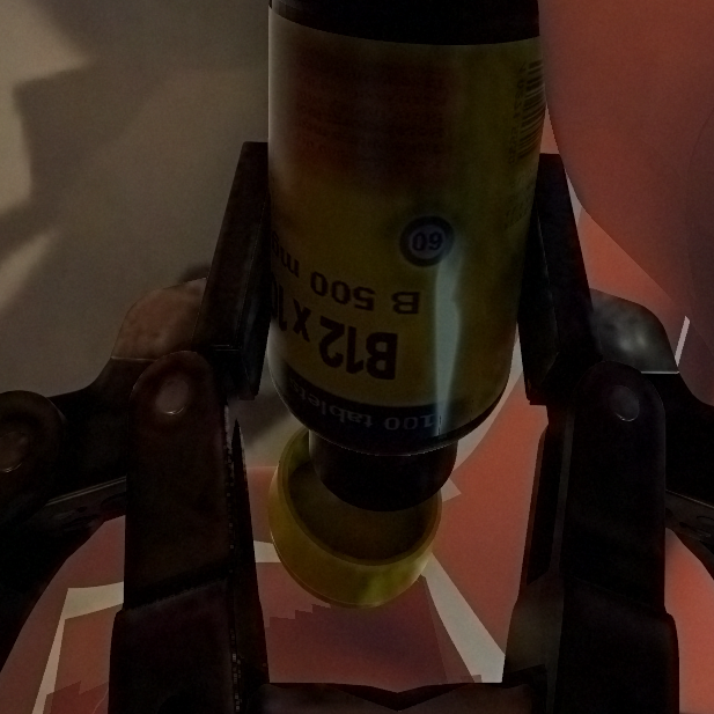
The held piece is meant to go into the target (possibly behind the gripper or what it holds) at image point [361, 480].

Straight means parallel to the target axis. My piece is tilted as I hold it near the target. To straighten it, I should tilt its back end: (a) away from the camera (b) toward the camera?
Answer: a
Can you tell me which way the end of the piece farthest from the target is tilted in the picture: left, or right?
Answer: Left
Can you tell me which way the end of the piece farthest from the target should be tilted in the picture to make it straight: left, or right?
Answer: Right
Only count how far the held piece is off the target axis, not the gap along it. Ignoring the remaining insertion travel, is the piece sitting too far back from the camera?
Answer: No.
